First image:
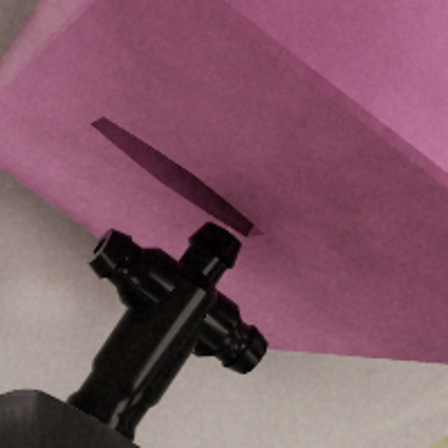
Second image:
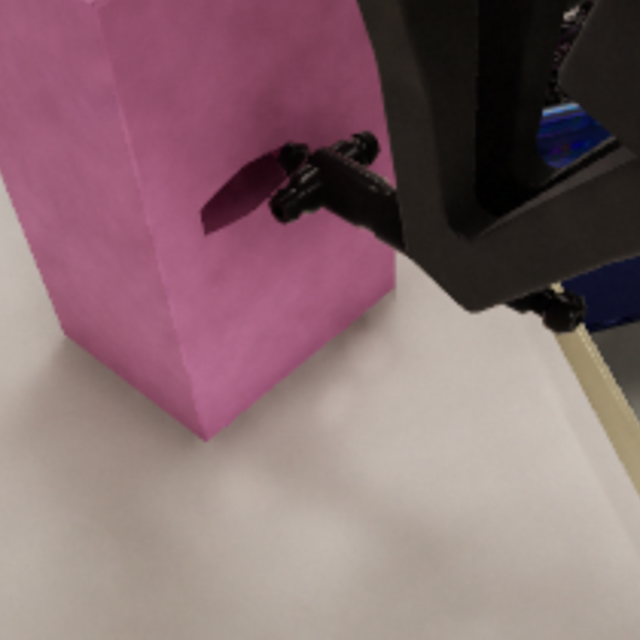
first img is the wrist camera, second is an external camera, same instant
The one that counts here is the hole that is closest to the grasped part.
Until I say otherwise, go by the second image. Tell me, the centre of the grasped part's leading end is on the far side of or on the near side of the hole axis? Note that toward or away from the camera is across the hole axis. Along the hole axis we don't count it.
far side
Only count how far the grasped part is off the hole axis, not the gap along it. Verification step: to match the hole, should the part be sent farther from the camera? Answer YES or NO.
NO
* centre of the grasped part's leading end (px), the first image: (223, 234)
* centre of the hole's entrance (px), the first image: (177, 179)
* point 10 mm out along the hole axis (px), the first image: (128, 255)
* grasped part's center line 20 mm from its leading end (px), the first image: (119, 389)
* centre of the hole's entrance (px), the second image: (249, 188)
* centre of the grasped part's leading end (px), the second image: (287, 155)
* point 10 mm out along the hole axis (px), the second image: (290, 211)
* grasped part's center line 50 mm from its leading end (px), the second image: (531, 293)
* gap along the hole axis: 3.0 mm
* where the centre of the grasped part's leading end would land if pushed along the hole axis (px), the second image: (274, 149)
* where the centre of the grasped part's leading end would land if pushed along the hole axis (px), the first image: (238, 210)
